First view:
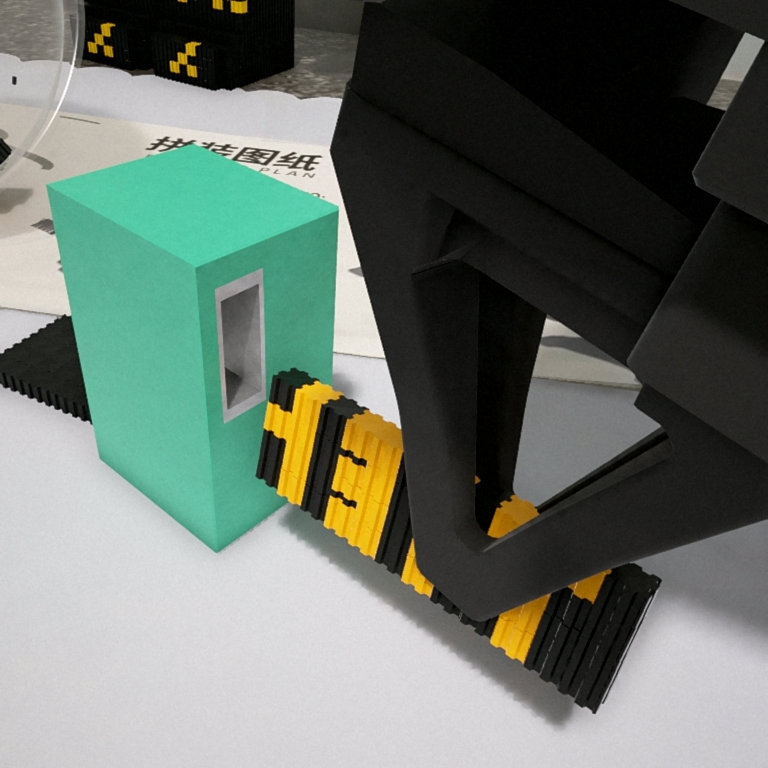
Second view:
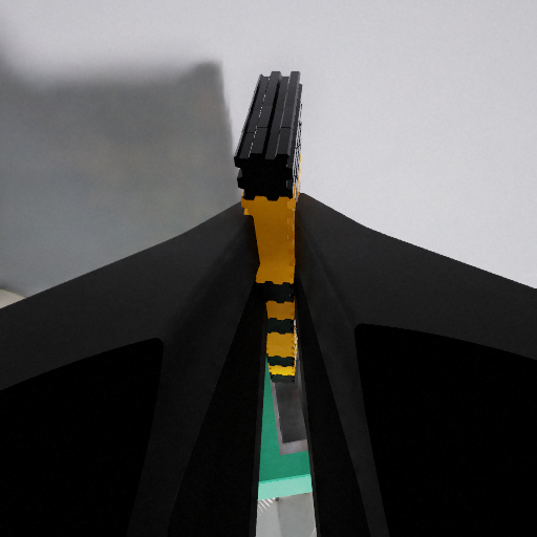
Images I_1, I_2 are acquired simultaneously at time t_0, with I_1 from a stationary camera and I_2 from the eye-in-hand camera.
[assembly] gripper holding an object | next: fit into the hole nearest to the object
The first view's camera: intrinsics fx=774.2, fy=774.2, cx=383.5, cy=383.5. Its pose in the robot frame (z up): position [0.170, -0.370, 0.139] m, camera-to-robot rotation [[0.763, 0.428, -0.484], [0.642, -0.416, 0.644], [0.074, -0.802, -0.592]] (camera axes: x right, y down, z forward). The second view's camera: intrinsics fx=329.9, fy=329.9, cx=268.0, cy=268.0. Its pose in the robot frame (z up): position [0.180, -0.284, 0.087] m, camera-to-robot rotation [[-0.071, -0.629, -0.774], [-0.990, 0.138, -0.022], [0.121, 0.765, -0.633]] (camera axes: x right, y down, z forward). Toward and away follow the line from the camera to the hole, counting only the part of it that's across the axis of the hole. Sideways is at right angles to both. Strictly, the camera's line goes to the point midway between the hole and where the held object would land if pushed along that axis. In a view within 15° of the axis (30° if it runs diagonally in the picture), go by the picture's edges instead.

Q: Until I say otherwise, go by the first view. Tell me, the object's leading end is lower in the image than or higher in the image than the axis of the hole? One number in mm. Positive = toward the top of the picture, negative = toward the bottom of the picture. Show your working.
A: Leading end at (273,421), hole at (242,348)
Gap along the axis ≈ 9.4 mm
Pushed straight in, it lands at (241,401)
Its miss has a component of 44.9 px toward the bottom of the picture
Scale that way ≈ 5.01 px/mm
Offset = 44.9 / 5.01 = 9.0 mm
So: -9.0
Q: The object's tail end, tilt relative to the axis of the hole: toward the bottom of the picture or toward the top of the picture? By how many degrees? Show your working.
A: Leading end at (273,421)
50 mm back along its center line: (479,554)
If it were straight, that would be at (480,556)
The difference has a component of 1.4 px toward the top of the picture
At about 6.02 px/mm, that's 1.4 / 6.02 = 0.2 mm
Its tail end leans asin(0.2 / 50) = 0° that way
So: 0 degrees
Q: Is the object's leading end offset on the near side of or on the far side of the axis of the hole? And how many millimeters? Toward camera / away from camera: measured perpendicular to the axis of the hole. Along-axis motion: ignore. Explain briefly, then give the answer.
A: The first view: leading end at (273,421), hole at (242,348)
The second view: leading end at (286,347), hole at (290,397)
Let g be the gap along the axis, d the offset away from the first view's camera, and s the offset downward in the first view
s ≈ 9.0 mm
In the first view it looks 12.7 mm out along the axis: 0.78 g + 0.63 d - 0.02 s = 12.7
In the second view it looks -0.5 mm across the axis (right is positive): -0.74 d + 0.67 s = -0.5
Solving: g = 9.4 mm, d = 8.8 mm
So: Far side, 8.8 mm
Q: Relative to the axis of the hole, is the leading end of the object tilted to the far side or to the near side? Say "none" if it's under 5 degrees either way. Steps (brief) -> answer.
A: If it were straight, the object would be seen about 56° from end-on
It's seen about 55° from end-on
Its tail end leans 56 - 55 = 1° to the near side, so its leading end points to the far side
So: none
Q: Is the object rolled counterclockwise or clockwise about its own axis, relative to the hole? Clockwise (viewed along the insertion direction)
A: Clockwise
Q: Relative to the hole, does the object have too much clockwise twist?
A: Yes.
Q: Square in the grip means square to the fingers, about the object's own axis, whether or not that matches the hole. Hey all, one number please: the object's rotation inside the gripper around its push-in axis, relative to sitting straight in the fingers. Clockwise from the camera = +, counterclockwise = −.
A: 6°
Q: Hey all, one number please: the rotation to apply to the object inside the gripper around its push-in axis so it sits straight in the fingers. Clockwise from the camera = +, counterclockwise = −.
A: -6°
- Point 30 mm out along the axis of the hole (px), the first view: (356,417)
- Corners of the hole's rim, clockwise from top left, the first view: (220,300), (259,283), (261,390), (227,410)
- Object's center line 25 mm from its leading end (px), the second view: (284,306)
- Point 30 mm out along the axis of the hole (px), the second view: (288,357)
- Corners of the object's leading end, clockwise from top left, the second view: (279,315), (299,316), (294,384), (271,382)
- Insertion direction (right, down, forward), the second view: [0.07, 0.63, 0.77]
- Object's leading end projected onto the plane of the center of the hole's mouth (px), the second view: (287,359)
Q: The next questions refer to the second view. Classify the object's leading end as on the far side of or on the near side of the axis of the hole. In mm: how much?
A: Far side, 12.6 mm
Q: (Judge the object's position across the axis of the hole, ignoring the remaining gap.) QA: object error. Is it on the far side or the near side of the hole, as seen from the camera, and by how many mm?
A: Far side, 12.6 mm
